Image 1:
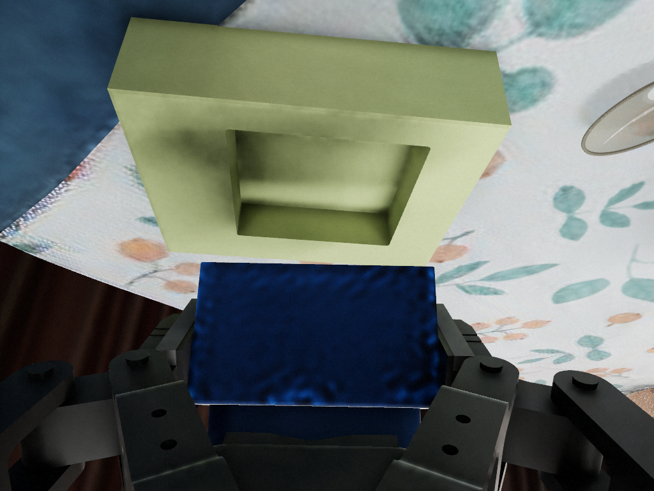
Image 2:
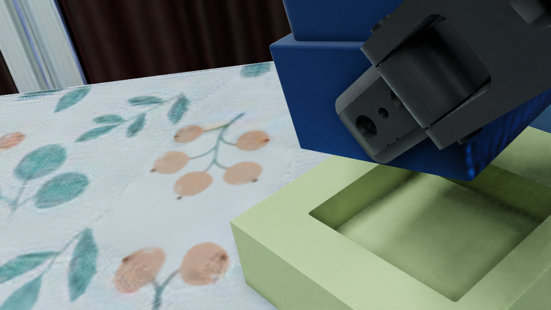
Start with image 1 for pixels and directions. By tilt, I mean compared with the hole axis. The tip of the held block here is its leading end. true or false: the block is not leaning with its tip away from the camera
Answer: true
